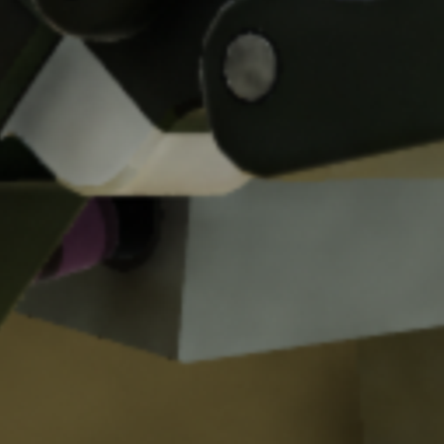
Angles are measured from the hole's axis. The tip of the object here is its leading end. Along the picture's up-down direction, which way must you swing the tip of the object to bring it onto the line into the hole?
Downward
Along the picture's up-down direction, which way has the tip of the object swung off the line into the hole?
Upward
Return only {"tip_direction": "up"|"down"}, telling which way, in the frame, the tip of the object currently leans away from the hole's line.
{"tip_direction": "up"}
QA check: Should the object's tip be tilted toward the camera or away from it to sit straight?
The tip should be tilted 7° away from the camera.
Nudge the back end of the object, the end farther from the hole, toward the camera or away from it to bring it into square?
Toward the camera
